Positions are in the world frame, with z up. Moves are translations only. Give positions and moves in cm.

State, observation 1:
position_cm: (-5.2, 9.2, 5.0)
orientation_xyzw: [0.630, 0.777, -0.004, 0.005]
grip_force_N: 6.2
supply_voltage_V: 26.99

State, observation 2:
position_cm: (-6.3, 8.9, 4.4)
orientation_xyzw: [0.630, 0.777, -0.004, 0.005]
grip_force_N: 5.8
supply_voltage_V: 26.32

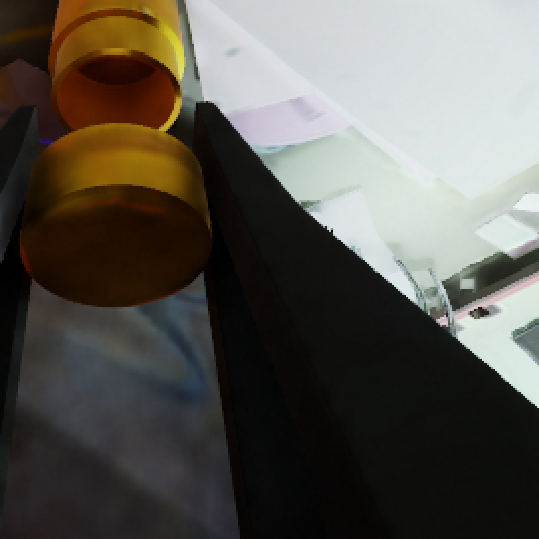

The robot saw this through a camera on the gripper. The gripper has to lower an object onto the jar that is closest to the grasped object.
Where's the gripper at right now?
(-6.3, 8.9, 4.4)
